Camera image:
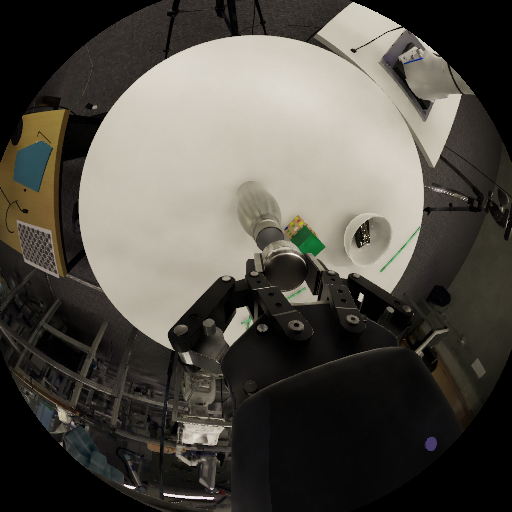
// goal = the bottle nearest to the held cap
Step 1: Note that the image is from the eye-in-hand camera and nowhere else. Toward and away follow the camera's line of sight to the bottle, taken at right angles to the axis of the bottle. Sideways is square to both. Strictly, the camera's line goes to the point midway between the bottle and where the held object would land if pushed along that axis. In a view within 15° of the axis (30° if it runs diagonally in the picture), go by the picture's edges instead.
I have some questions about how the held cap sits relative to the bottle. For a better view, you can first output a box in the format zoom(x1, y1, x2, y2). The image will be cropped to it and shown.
zoom(220, 190, 320, 290)
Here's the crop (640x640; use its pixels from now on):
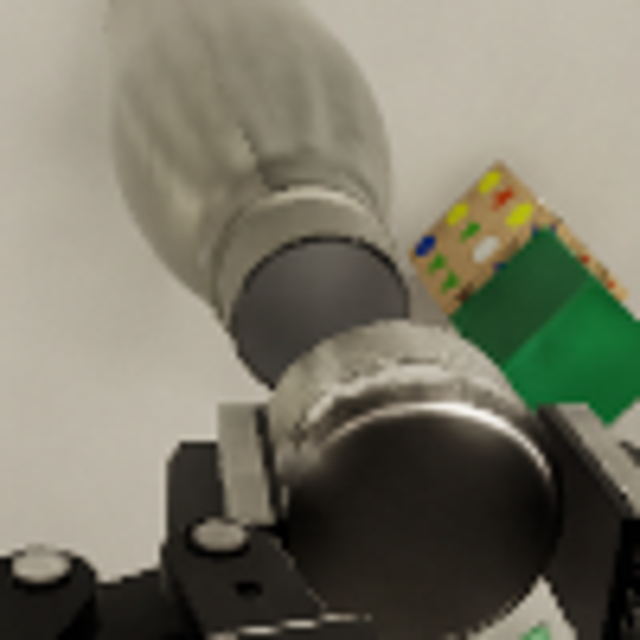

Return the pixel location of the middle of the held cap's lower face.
x=387, y=449

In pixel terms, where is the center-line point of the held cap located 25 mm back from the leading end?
x=421, y=527

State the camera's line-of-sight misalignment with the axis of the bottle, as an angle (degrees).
27.6 deg

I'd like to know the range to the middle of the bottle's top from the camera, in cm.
20.8 cm

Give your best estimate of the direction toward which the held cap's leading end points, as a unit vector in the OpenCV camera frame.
[-0.06, -0.37, 0.93]

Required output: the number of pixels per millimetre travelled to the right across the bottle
5.8

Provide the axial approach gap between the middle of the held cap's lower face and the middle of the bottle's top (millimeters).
41 mm

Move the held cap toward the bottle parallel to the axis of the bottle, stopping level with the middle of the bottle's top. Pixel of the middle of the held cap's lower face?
x=332, y=325

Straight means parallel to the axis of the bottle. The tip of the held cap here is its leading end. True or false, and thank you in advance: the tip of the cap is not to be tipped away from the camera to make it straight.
True

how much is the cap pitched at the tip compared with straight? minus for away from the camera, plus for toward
-9.0°
